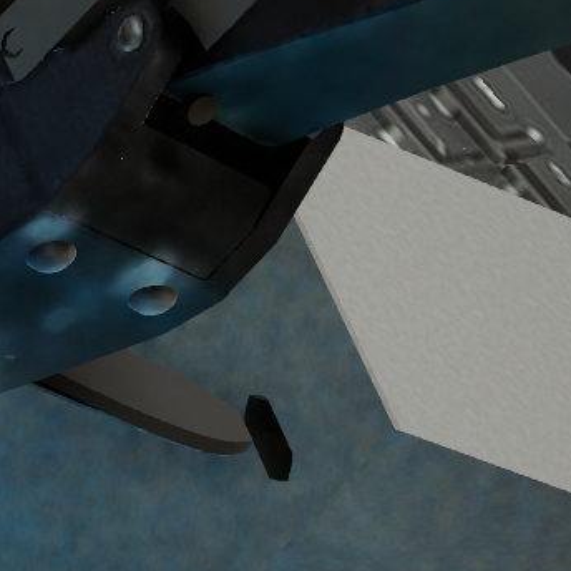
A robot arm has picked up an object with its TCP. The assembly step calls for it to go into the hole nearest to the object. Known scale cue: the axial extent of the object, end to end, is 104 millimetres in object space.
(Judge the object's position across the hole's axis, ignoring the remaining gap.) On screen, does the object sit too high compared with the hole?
No

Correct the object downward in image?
No

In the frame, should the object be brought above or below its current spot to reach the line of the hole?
Above

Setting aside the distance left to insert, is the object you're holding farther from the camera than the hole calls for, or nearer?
Nearer

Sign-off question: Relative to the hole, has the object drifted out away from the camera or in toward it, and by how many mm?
In toward the camera, 9 mm

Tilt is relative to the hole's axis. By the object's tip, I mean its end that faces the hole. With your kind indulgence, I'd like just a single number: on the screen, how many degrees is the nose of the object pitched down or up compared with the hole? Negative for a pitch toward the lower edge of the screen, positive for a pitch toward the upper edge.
-2°

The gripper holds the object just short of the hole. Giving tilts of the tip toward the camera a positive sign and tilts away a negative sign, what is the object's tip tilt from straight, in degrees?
-3°

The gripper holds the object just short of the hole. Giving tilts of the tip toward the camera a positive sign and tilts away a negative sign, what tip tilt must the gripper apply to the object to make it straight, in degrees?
+3°

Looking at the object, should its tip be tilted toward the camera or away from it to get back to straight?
toward
